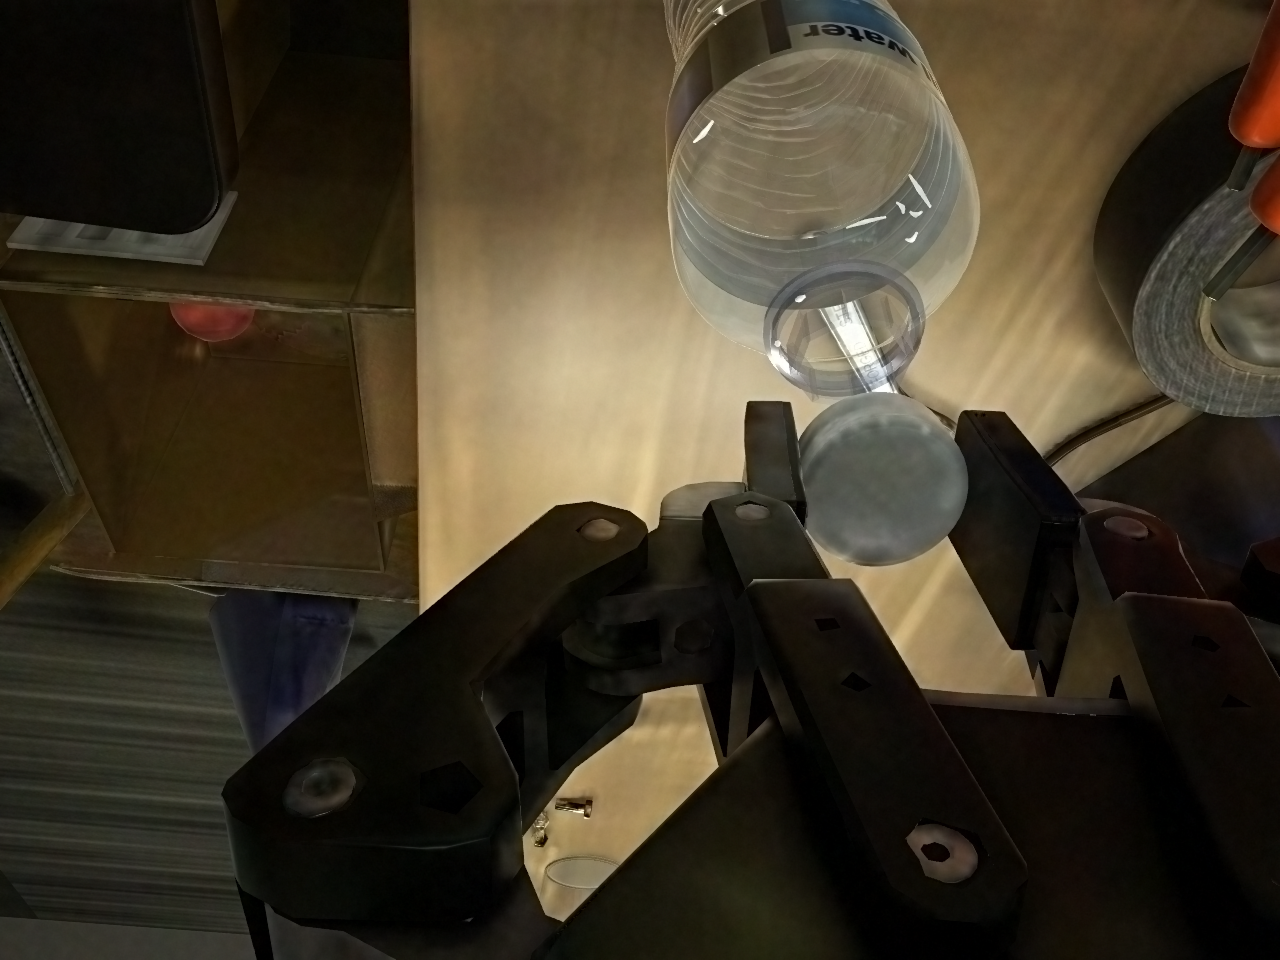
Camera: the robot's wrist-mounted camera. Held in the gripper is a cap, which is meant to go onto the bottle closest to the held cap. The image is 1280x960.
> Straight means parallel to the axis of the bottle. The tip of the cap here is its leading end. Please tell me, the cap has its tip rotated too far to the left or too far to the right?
Too far to the left.
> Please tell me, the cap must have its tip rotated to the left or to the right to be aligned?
To the right.
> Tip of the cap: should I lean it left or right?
Right.
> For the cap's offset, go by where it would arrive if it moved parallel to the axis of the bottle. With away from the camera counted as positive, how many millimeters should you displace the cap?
-3 mm
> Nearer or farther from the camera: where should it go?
nearer
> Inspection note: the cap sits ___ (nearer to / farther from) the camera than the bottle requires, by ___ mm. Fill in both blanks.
Farther from, 3 mm
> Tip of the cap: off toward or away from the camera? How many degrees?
Away, 19°
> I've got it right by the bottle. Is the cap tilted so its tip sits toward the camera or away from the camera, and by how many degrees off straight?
Tip away from the camera, 19°
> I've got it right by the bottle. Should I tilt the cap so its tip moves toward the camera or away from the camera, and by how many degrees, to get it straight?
Tip toward the camera, 19°
